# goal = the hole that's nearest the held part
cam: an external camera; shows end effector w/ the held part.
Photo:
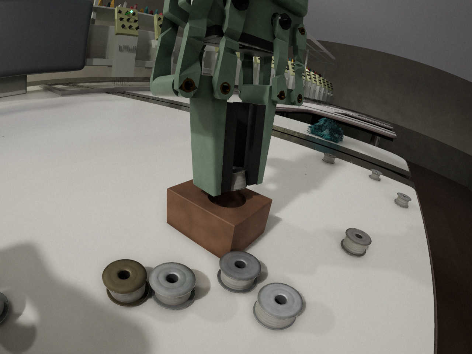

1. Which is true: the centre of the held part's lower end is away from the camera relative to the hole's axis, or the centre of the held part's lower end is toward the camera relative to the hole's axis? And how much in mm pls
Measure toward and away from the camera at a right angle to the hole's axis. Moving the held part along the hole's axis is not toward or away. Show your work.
Bottom at [229, 187], hole at [226, 197]
Gap along the axis ≈ 6.3 mm
Pushed straight in, it lands at [228, 196]
Its miss has a component of 1.4 px away from the camera
Scale that way ≈ 0.74 px/mm
Offset = 1.4 / 0.74 = 1.9 mm
So: 1.9 mm away
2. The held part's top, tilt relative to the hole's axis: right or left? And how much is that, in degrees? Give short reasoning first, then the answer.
Bottom at [229, 187]
10 mm back along its center line: [229, 171]
If it were straight, that would be at [232, 172]
The difference has a component of 3.1 px left
At about 1.63 px/mm, that's 3.1 / 1.63 = 1.9 mm
Its top leans asin(1.9 / 10) = 11° that way, so its bottom points right
So: 11° left
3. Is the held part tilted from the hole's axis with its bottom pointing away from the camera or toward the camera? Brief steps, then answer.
If it were straight, the held part would be seen about 64° from end-on
It's seen about 75° from end-on
Its top leans 75 - 64 = 11° away from the camera, so its bottom points toward the camera
So: toward
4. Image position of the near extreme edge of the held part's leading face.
[228, 192]
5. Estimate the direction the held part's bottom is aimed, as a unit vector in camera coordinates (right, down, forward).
[0.04, 0.98, 0.21]
